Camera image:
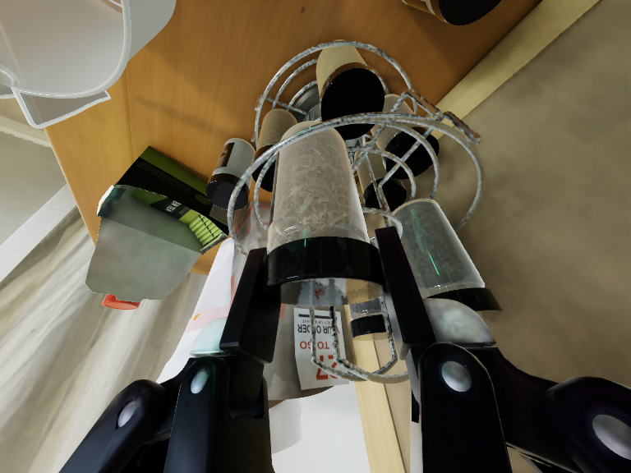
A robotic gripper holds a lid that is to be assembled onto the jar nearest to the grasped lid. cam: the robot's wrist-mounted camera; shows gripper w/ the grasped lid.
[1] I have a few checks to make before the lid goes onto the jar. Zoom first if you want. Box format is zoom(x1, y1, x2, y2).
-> zoom(210, 140, 410, 340)
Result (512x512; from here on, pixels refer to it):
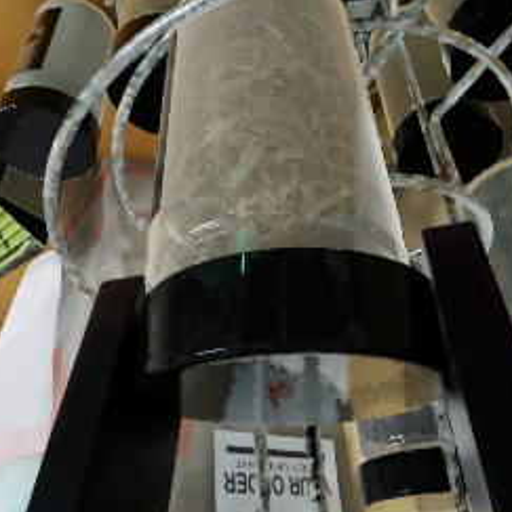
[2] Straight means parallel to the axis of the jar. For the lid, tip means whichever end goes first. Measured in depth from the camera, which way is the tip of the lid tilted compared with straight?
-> Toward the camera
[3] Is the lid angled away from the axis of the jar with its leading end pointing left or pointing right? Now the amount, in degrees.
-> 2 degrees right
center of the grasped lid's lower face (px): [290, 316]
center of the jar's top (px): [278, 297]
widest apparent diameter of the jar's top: 265 px
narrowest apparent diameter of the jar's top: 134 px
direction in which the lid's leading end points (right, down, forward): [-0.02, -0.87, 0.49]
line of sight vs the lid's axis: 68 degrees
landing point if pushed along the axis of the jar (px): [288, 297]
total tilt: 6 degrees
